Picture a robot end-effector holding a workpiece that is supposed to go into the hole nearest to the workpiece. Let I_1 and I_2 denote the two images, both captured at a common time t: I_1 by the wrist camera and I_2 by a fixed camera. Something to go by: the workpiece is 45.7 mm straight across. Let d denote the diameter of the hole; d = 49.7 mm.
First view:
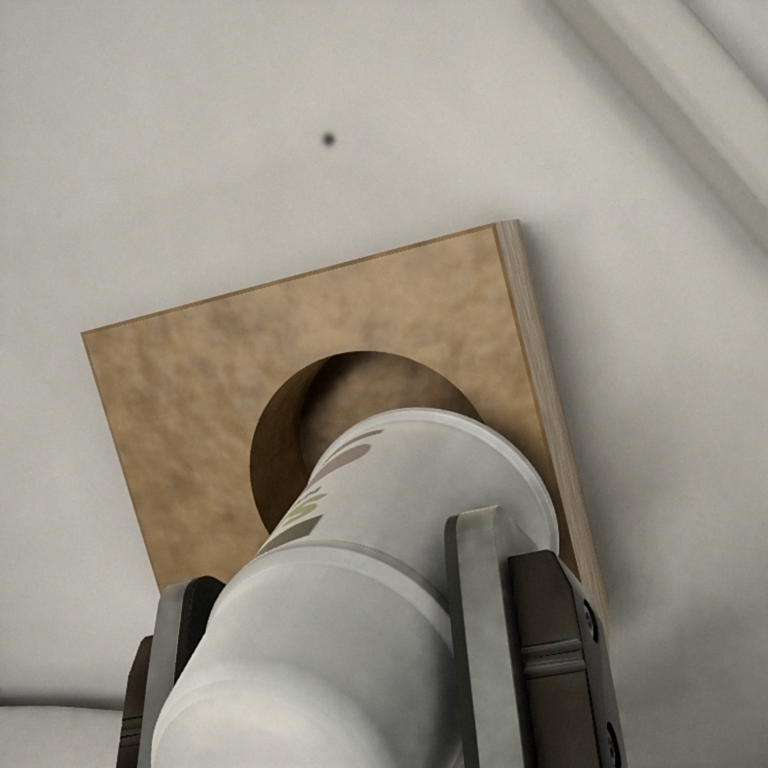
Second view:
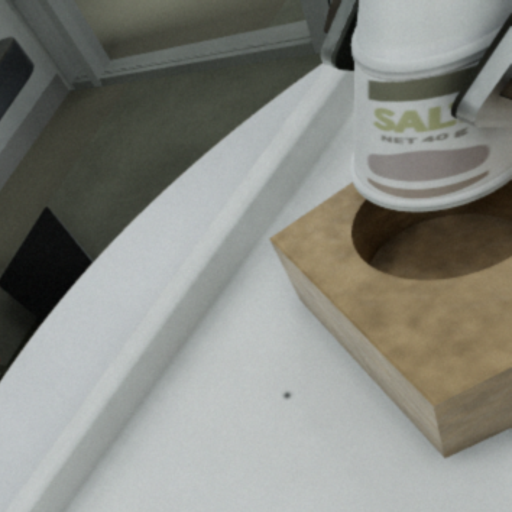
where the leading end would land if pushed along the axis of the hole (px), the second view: [438, 181]
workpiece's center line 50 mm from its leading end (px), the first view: [329, 691]

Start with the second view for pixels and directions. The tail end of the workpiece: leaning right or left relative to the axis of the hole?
right
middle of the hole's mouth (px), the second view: [440, 215]
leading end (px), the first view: [428, 531]
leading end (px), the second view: [435, 154]

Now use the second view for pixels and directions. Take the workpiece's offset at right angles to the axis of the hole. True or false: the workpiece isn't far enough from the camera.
False

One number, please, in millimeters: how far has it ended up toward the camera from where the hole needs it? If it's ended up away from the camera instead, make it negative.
-14.6 mm
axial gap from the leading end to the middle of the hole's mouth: 12.7 mm

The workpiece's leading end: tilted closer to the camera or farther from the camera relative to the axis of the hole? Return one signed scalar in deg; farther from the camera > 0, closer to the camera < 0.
2

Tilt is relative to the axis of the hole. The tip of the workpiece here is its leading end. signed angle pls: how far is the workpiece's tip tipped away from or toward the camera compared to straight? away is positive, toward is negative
+2°
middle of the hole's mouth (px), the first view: [370, 478]
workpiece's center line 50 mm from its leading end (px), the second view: [439, 5]
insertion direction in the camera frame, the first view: [0.24, -0.19, 0.95]
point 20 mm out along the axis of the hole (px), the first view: [341, 512]
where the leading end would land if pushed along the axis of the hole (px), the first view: [440, 508]
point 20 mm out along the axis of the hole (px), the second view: [435, 171]

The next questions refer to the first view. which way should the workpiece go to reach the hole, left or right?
left

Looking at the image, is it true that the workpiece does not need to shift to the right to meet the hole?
Yes
